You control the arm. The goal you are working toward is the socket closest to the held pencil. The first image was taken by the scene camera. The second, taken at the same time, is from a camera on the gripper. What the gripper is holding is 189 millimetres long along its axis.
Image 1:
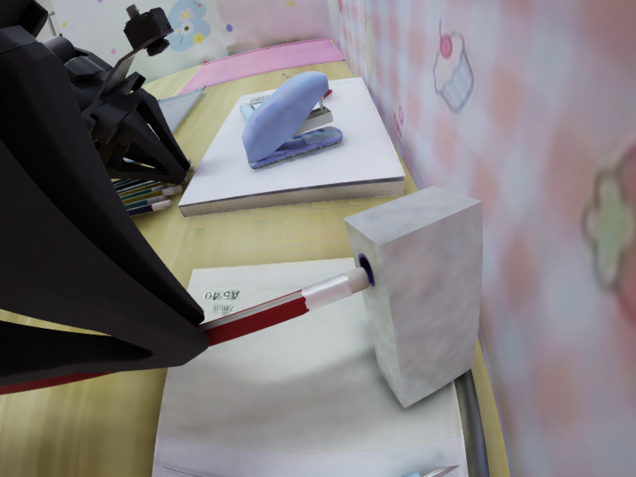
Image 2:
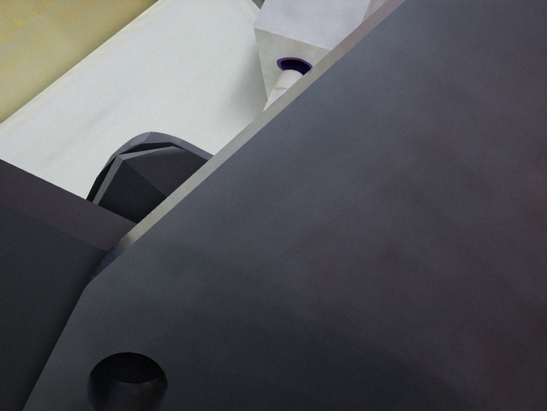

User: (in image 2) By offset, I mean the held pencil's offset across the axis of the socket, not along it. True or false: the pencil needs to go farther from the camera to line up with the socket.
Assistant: False
